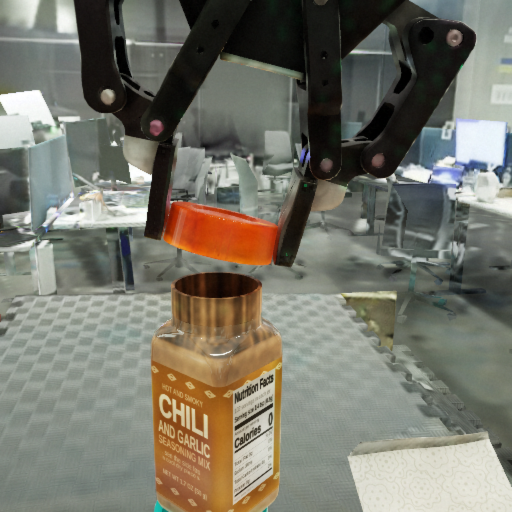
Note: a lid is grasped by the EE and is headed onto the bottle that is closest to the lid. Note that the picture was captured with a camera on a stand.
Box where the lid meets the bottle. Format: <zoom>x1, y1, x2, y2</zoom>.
<zoom>110, 170, 290, 350</zoom>
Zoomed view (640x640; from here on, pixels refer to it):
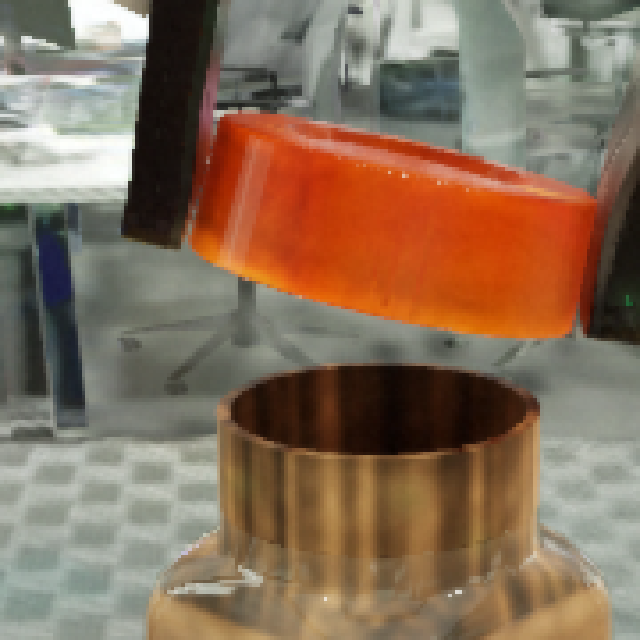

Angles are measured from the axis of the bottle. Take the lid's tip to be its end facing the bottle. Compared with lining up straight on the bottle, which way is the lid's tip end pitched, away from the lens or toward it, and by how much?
Toward the lens, 5°

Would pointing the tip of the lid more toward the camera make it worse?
Yes

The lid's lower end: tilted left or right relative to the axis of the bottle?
left

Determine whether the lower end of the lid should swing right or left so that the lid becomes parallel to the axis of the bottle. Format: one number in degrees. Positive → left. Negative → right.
-13

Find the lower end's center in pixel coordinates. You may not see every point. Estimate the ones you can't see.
(381, 284)

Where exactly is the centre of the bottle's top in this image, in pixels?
(381, 406)

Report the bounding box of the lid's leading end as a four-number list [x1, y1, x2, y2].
[188, 235, 570, 339]

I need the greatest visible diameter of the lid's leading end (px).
392 px

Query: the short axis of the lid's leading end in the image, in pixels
59 px

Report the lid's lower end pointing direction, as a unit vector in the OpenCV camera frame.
[-0.23, 0.96, 0.15]

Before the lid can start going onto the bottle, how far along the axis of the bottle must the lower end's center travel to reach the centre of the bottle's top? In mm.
14 mm

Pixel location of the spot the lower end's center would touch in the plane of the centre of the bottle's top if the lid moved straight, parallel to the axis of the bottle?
(382, 405)
